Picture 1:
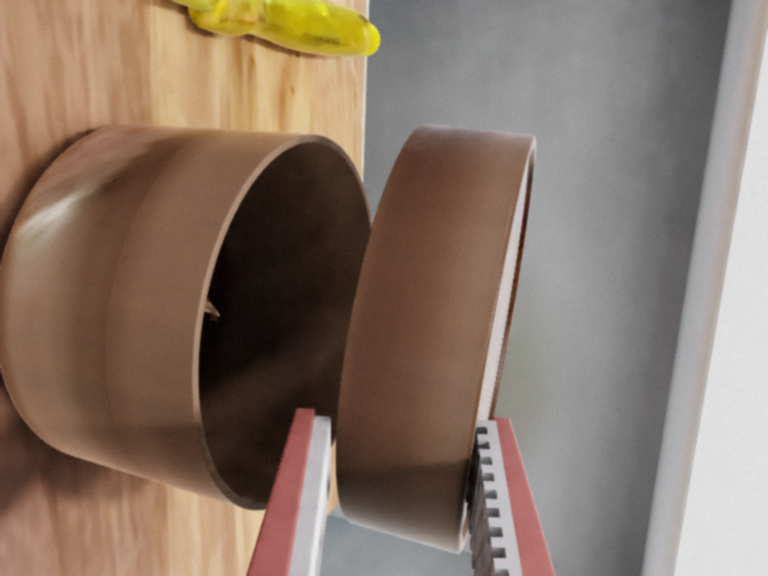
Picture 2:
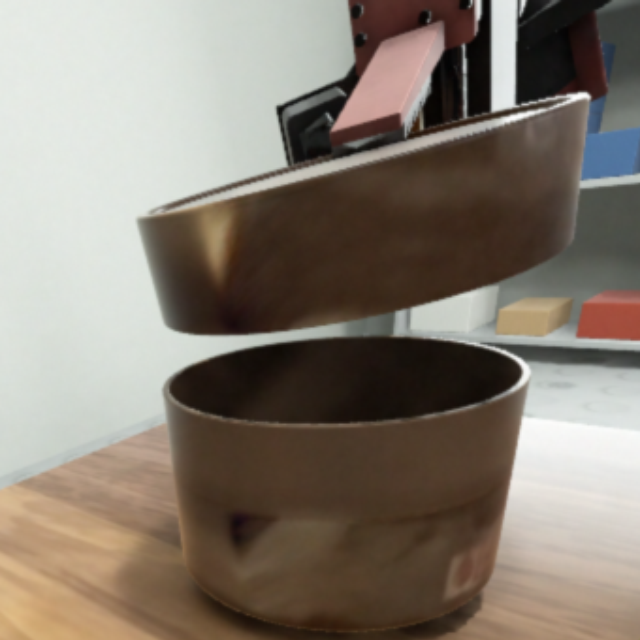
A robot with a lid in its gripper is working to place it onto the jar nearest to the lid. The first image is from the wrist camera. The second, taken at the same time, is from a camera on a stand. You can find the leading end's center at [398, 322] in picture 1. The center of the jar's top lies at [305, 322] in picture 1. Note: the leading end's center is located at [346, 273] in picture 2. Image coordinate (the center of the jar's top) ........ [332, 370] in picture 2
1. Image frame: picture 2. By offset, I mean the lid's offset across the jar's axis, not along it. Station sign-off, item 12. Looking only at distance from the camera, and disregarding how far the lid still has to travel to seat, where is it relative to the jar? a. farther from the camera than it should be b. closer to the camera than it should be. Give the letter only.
b
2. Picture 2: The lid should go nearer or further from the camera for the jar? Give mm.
Further, 2.6 mm.
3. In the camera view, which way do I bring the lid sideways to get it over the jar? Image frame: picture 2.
To the left
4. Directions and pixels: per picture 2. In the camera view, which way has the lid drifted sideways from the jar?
To the right
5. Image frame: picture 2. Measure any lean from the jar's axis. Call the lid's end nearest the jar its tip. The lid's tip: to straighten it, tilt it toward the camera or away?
Toward, by 4°.
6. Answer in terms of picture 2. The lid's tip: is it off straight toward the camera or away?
Away, by 4°.
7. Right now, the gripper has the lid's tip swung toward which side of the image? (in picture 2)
Right
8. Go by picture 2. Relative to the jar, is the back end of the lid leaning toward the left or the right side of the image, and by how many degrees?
Toward the left side, 7 degrees
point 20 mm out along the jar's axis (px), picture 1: [376, 334]
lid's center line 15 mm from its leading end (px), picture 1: [457, 333]
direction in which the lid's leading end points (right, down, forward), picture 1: [-0.96, -0.17, 0.21]
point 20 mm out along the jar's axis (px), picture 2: [334, 295]
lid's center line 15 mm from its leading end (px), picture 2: [341, 209]
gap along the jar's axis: 25.4 mm
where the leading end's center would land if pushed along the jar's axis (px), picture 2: [343, 372]
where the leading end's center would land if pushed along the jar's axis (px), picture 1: [307, 308]
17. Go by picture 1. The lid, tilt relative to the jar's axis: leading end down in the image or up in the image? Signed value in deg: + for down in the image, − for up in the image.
-1
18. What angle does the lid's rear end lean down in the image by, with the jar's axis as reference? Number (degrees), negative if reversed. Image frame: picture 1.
1
